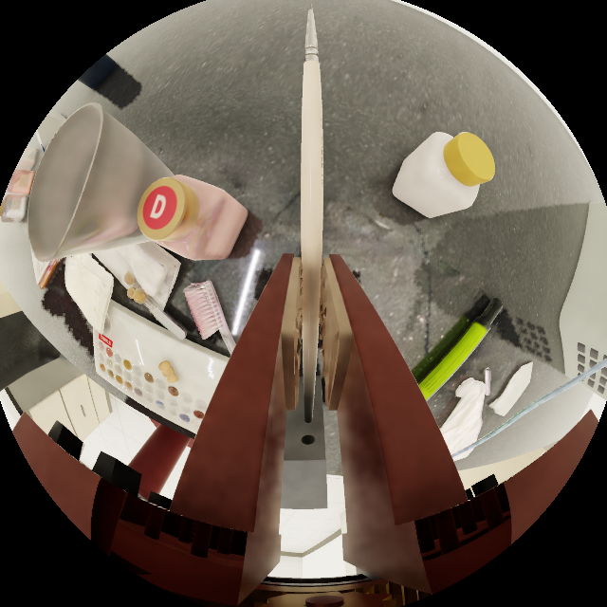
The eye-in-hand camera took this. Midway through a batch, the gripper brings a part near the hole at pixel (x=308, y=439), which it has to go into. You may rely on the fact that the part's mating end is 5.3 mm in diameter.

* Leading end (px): (308, 421)
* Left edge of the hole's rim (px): (301, 440)
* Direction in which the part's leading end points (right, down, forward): [0.00, 0.91, 0.42]
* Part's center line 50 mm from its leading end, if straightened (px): (299, 331)
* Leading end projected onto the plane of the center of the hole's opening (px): (308, 427)
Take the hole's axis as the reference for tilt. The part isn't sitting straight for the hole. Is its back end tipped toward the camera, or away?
Toward
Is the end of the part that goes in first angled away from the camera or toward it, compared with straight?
away
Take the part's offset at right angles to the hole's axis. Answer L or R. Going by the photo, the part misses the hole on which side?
R
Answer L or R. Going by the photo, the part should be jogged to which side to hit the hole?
L
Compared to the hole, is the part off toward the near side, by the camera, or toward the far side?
Toward the far side, 9.2 mm.
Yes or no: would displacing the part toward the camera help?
Yes
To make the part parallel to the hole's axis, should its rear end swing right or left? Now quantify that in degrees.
Left, 4°
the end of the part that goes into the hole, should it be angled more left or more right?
right
